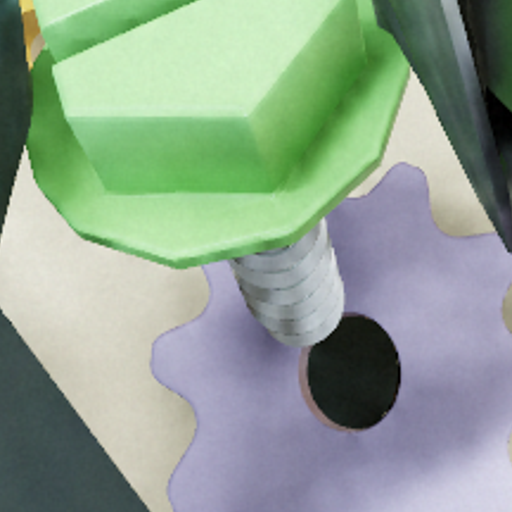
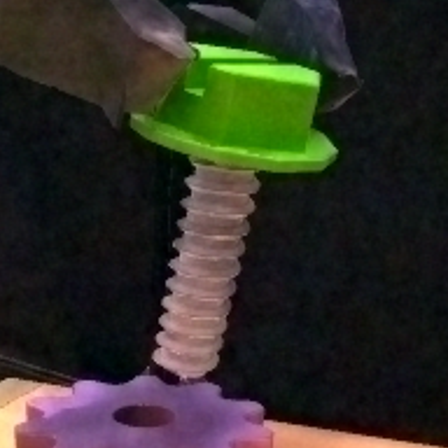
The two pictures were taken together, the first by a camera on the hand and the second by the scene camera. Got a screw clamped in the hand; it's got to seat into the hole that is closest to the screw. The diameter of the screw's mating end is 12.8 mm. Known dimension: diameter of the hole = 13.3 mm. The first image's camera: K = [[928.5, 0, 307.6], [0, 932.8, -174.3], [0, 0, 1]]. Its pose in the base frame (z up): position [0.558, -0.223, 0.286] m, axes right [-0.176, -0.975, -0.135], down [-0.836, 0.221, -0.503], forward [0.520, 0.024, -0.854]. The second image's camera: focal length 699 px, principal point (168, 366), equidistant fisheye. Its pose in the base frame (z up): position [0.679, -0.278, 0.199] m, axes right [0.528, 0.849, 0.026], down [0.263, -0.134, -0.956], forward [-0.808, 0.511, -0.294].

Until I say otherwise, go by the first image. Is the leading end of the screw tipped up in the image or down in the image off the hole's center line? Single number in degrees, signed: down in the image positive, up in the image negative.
19

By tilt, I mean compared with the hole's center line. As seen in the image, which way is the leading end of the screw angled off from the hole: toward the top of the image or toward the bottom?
bottom

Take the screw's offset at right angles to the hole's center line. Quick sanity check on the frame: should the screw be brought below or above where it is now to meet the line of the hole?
Below

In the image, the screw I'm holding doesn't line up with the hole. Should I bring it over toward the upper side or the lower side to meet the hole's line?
lower

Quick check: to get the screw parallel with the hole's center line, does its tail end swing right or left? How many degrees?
Right, 1°

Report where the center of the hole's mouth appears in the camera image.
(348, 370)

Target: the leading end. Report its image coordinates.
(301, 300)

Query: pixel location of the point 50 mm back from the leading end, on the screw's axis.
(216, 55)

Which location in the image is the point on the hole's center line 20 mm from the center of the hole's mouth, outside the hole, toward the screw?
(331, 369)

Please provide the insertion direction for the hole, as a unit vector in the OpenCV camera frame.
[0.13, 0.50, 0.85]

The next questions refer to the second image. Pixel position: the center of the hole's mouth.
(144, 415)

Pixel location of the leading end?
(180, 364)

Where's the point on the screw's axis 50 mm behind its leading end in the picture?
(231, 114)

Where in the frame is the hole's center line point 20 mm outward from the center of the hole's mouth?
(146, 321)

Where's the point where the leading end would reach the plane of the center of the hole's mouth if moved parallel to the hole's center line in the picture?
(178, 425)

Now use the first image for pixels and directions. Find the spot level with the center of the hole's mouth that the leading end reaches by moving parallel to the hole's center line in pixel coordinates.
(314, 306)

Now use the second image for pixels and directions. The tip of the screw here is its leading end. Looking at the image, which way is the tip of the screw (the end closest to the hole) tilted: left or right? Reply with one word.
left

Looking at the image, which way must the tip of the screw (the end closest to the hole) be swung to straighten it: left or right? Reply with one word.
right

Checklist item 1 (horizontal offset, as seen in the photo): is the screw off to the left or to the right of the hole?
Right

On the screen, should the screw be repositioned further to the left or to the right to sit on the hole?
It should be repositioned further to the left.
